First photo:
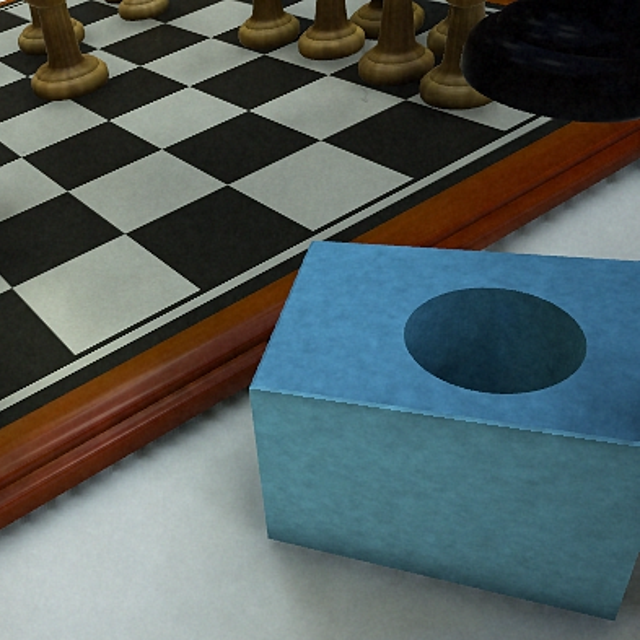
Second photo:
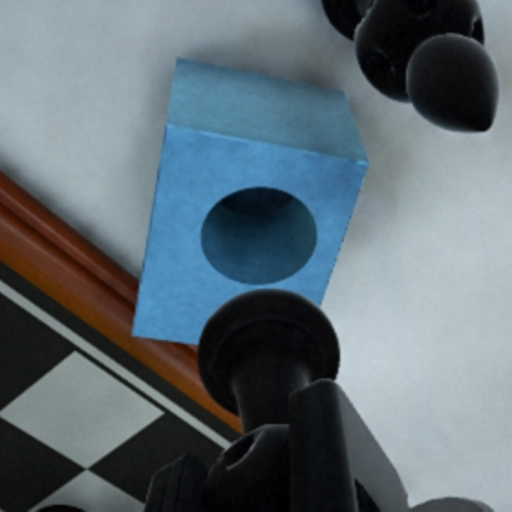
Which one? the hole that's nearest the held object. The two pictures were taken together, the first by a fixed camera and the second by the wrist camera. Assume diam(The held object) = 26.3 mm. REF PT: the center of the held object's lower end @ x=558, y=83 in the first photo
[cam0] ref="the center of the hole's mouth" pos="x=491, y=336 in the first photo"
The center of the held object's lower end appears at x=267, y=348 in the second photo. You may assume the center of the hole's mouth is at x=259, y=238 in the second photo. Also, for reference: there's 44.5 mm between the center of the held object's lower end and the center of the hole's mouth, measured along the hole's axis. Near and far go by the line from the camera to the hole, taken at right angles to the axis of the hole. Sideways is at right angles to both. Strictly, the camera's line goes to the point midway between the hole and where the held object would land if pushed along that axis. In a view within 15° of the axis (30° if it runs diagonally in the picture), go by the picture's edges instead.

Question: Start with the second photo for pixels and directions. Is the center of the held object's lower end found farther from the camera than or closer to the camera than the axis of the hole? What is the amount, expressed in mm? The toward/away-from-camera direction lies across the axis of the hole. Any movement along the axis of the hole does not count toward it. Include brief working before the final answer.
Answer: The second photo: leading end at x=267, y=348, hole at x=259, y=238
The first photo: leading end at x=558, y=83, hole at x=491, y=336
Let g be the gap along the axis, d the offset away from the second photo's camera, and s the offset to the right in the second photo
s ≈ 0.2 mm
In the second photo it looks 20.7 mm out along the axis: 0.55 g + 0.84 d = 20.7
In the first photo it looks 35.0 mm out along the axis: 0.77 g - 0.18 d - 0.61 s = 35.0
Solving: g = 44.6 mm, d = -4.5 mm
Final answer: closer, 4.5 mm

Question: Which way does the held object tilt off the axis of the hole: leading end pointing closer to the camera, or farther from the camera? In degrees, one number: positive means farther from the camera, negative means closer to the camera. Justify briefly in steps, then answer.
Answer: If it were straight, the held object would be seen about 42° from end-on
It's seen about 31° from end-on
Its rear end leans 42 - 31 = 11° closer to the camera, so its leading end points farther from the camera
Final answer: 11
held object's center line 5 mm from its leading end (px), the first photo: x=572, y=46
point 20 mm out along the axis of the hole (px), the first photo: x=503, y=238
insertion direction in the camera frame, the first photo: [0.19, 0.78, 0.60]
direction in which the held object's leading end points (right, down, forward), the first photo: [0.00, 0.77, 0.64]
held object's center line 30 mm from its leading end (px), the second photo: x=276, y=451
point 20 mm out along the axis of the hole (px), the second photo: x=262, y=288
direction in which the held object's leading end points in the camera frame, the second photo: [-0.04, -0.38, 0.92]
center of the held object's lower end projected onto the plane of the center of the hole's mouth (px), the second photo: x=258, y=222
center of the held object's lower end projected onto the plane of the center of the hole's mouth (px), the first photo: x=519, y=335
